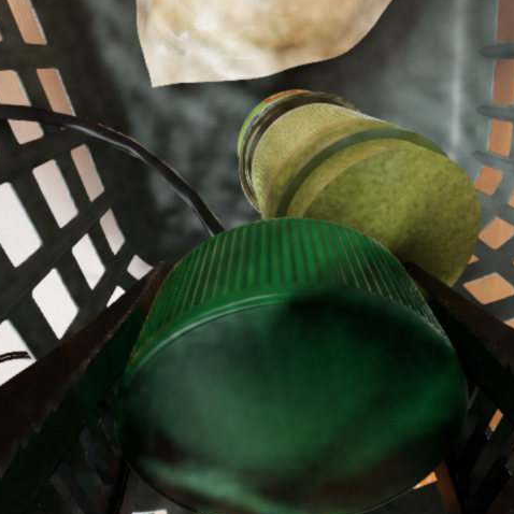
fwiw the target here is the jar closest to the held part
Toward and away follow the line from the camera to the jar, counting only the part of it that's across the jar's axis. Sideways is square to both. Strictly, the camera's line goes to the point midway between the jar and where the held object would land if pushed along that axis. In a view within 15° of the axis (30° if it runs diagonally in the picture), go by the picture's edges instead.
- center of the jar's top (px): [391, 248]
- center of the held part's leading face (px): [286, 332]
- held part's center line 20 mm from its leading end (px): [294, 432]
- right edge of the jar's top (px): [481, 198]
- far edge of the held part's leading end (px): [336, 408]
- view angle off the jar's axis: 47°
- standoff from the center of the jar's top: 8.4 mm
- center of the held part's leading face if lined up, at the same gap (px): [410, 268]
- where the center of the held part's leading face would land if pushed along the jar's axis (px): [280, 305]

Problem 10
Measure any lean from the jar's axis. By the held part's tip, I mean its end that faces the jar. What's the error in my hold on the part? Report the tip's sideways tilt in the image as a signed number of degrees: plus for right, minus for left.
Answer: 8°

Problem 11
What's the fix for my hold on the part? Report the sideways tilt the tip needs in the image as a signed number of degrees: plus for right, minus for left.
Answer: -8°
